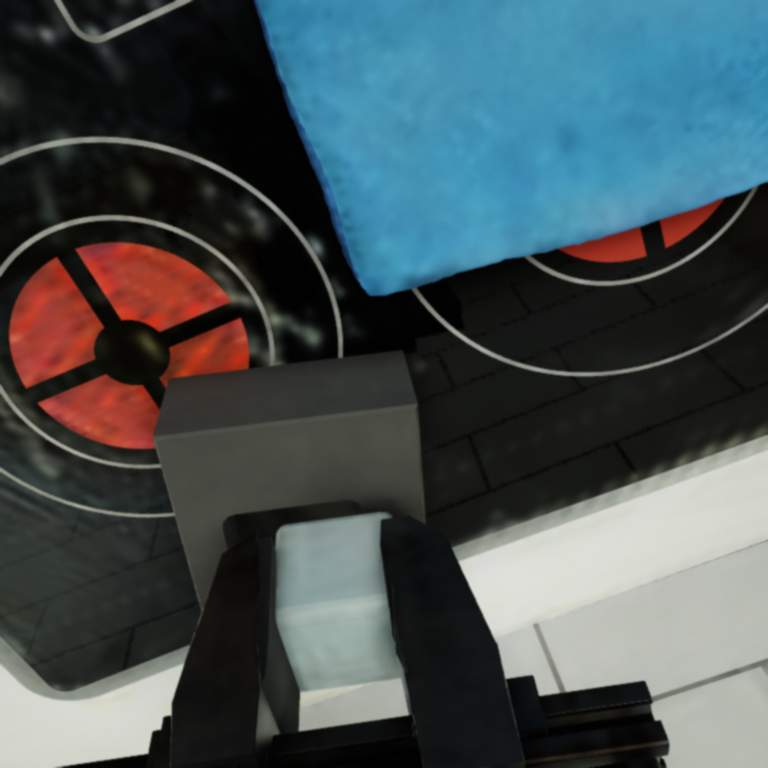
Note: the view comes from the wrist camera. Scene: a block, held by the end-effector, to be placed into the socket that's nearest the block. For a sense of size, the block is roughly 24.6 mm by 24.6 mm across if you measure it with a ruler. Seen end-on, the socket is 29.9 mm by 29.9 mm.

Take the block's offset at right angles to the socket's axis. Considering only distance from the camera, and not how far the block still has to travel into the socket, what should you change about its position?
Move it farther from the camera

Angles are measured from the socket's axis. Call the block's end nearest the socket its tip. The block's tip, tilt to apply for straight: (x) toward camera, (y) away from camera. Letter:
y

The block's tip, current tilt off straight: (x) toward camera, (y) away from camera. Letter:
x

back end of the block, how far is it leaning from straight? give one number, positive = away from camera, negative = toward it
+5°

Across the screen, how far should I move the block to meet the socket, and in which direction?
9.1 mm to the left

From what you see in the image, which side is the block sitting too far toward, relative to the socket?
The right

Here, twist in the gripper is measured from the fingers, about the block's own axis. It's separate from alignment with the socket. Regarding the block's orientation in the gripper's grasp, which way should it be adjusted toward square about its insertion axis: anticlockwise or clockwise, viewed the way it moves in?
Anticlockwise

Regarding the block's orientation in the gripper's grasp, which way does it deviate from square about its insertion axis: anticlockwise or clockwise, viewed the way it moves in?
Clockwise

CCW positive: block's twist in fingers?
-2°

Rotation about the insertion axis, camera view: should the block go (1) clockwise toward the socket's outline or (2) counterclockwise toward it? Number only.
1

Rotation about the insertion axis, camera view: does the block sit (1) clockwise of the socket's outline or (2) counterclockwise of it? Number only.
2

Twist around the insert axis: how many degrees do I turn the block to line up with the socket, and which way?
2°, clockwise

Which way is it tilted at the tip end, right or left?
right

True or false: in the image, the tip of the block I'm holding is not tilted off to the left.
True
